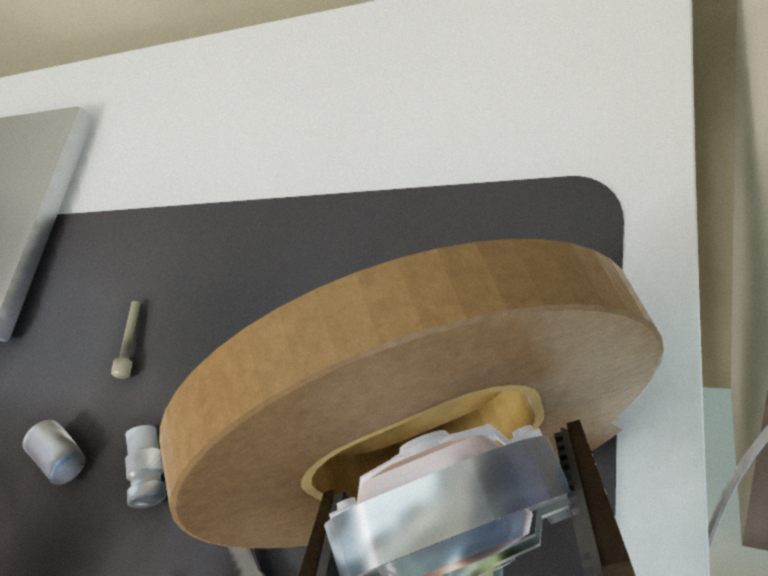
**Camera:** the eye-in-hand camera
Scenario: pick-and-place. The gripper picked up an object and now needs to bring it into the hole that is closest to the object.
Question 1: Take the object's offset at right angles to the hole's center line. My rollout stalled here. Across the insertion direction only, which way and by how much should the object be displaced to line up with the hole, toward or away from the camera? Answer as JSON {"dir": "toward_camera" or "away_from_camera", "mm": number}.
{"dir": "away_from_camera", "mm": 15.6}
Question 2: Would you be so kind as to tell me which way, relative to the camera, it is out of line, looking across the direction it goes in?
Toward the camera
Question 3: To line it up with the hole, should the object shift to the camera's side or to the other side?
the other side
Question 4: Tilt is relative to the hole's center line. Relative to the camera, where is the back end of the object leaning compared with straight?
Away from the camera
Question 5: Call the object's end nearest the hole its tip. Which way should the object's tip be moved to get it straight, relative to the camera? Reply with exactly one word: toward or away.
away
